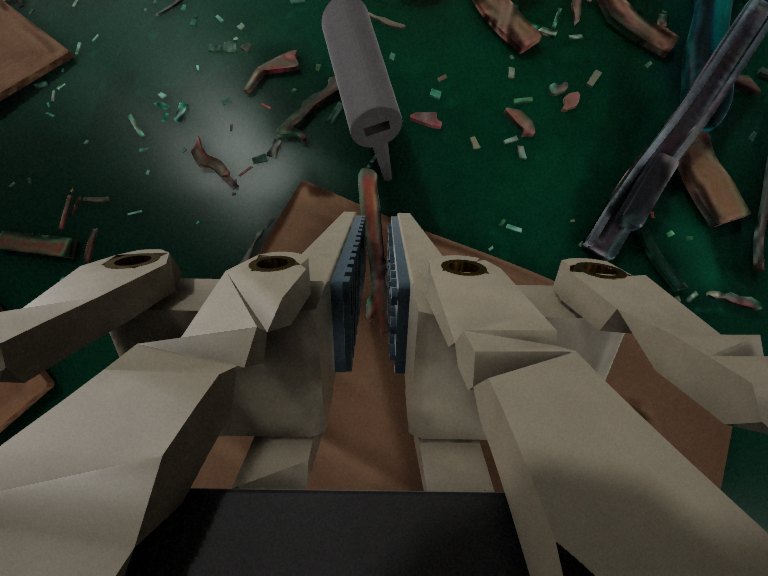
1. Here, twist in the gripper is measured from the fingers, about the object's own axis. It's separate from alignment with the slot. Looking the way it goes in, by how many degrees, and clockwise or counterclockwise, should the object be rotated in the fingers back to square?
It should be rotated 8° clockwise back to square.
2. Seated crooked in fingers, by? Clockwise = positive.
-8°
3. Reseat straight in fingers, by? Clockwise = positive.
+8°
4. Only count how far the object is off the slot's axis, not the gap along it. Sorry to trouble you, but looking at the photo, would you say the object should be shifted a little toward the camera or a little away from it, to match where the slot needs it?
toward
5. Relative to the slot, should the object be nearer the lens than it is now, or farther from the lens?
Nearer
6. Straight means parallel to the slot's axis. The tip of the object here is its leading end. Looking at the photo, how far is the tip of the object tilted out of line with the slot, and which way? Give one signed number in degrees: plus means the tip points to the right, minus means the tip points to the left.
9°
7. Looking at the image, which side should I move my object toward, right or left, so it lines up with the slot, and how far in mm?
Right, 7.2 mm
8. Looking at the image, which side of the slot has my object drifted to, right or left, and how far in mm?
Left, 7.2 mm
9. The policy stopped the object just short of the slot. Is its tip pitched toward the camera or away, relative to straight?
Its tip is pitched toward the camera.
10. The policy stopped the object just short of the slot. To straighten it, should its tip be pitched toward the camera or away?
Its tip should be pitched away from the camera.
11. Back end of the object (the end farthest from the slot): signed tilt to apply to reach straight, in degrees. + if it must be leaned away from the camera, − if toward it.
-10°
